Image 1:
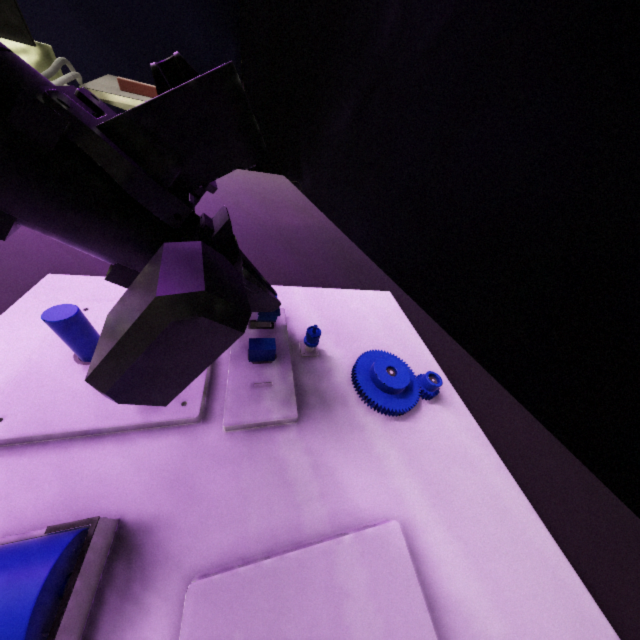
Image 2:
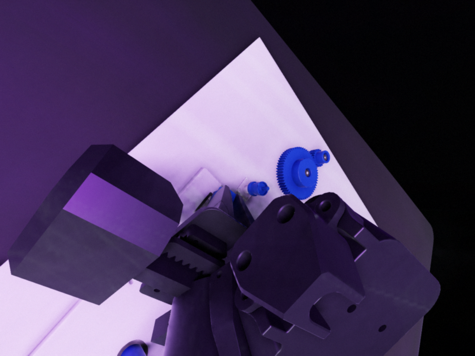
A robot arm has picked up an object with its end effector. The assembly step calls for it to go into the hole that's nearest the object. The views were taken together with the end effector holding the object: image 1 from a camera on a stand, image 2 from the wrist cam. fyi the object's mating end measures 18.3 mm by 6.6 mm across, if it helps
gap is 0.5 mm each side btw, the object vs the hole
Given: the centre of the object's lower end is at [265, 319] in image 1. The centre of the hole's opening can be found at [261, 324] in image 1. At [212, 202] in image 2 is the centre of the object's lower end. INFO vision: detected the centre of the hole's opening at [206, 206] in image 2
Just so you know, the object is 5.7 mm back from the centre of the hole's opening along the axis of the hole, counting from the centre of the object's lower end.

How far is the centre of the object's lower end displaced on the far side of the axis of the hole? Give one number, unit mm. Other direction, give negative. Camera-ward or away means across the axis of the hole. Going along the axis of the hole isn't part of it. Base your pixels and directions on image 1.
0.8
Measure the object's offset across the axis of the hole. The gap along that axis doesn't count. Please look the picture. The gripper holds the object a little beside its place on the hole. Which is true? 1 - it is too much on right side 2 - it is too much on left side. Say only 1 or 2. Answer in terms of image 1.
1
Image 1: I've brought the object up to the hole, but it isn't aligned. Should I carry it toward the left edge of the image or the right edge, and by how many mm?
The left edge, 4.3 mm
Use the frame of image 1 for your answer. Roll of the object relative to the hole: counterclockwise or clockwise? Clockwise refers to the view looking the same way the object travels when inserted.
Counterclockwise
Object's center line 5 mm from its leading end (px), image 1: [267, 315]
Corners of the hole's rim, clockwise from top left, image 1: [250, 321], [271, 321], [271, 327], [250, 327]
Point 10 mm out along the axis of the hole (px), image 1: [261, 317]
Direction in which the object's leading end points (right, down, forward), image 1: [-0.38, 0.73, 0.57]
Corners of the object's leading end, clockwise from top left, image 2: [213, 191], [219, 195], [211, 213], [205, 209]
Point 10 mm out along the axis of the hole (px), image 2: [212, 206]
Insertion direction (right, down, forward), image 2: [-0.57, 0.06, 0.82]
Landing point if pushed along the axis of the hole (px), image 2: [209, 202]
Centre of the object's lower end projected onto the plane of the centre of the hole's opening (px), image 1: [265, 323]
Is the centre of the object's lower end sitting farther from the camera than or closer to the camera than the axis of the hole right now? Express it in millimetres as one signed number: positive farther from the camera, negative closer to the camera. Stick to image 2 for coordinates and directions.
2.2
